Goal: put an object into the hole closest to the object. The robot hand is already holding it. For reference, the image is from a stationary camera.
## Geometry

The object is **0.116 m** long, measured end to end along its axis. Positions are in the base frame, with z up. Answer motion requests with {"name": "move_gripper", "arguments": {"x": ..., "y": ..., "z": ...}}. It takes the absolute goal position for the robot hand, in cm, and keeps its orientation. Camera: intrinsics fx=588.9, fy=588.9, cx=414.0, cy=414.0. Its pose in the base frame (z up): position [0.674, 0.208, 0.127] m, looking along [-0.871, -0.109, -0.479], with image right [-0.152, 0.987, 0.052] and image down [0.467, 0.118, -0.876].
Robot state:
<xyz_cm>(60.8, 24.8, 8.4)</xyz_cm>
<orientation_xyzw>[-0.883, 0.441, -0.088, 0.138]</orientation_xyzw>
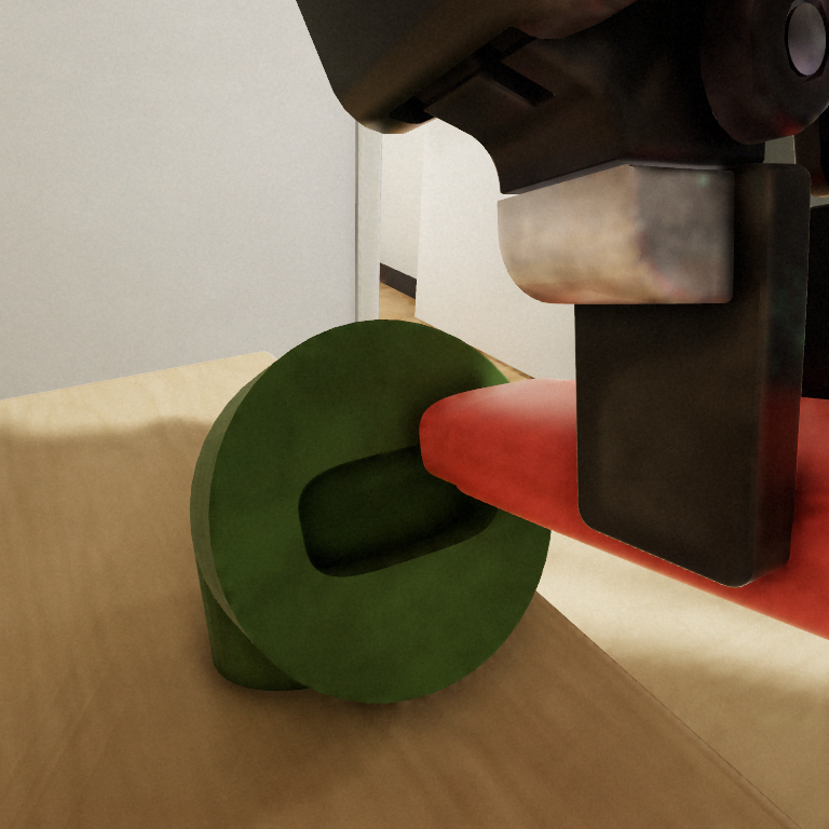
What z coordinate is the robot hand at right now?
8.4 cm
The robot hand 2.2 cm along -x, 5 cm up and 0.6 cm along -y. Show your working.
Now at (60.8, 24.8, 8.4)
Move by (-2.2, -0.6, 5.0)
x: 60.8 - 2.2 = 58.6
y: 24.8 - 0.6 = 24.2
z: 8.4 + 5.0 = 13.4
Final answer: {"name": "move_gripper", "arguments": {"x": 58.6, "y": 24.2, "z": 13.4}}
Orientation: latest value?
[-0.883, 0.441, -0.088, 0.138]
